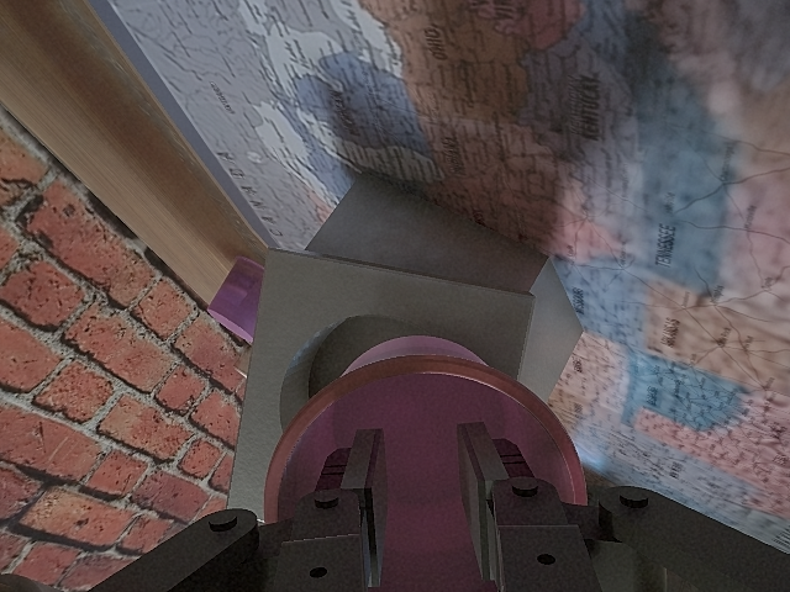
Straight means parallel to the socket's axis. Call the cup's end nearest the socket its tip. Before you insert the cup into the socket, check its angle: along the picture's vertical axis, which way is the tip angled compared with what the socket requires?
Up

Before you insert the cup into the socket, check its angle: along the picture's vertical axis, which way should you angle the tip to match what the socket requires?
Down

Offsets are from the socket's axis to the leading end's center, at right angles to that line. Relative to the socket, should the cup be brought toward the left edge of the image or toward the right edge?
It should be brought toward the left edge.

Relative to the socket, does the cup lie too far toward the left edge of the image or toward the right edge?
It lies too far toward the right edge.

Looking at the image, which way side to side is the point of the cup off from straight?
Left

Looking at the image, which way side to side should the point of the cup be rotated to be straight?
Right

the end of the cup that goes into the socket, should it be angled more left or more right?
right
